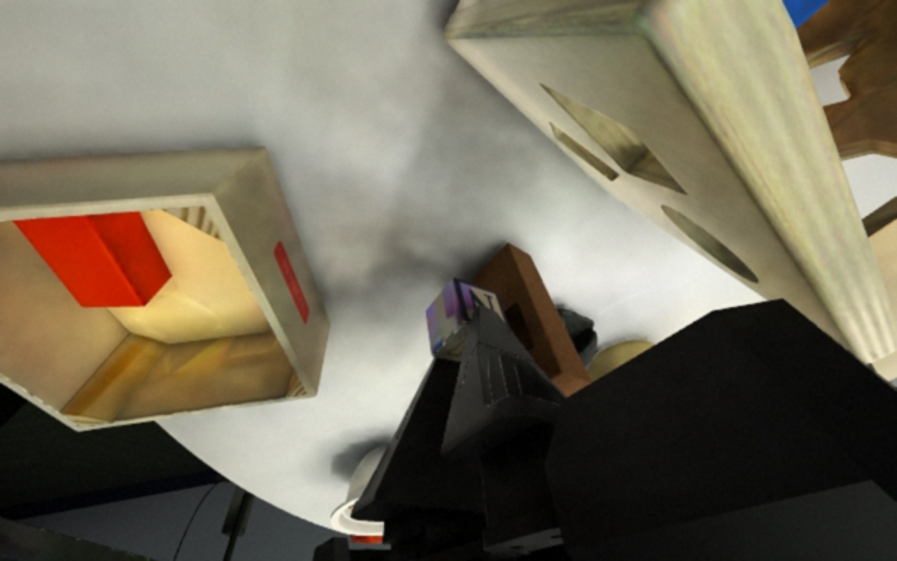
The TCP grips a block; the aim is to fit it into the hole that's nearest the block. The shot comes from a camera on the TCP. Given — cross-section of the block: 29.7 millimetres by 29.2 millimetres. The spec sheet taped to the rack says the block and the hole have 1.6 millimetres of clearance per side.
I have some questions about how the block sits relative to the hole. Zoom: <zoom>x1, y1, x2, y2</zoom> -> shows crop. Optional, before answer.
<zoom>420, 270, 580, 430</zoom>
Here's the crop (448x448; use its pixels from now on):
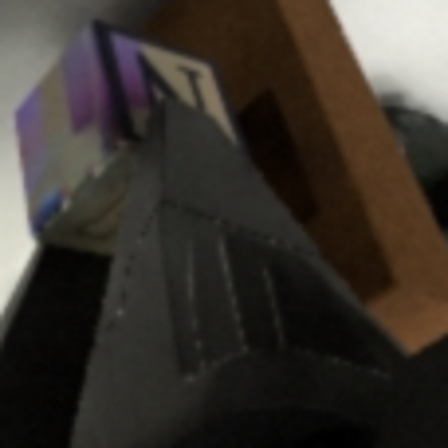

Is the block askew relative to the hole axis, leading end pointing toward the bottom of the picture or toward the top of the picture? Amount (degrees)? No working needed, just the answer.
up, 5.0°

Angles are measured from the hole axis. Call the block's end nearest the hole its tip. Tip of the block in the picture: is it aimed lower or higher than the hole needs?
higher

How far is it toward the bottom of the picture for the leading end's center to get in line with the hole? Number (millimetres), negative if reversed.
1.8

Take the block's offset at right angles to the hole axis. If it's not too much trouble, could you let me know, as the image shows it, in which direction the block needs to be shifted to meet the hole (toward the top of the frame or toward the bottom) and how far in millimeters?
Toward the bottom of the frame, 1.8 mm

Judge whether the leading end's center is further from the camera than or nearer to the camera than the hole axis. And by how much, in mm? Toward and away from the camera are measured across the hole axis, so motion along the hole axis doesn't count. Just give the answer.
nearer, 3.8 mm

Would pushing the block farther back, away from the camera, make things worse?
No
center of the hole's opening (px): [237, 189]
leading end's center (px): [191, 162]
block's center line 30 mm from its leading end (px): [60, 127]
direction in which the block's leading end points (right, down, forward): [0.84, 0.28, 0.47]
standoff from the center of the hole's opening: 16.2 mm
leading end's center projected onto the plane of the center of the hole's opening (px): [252, 186]
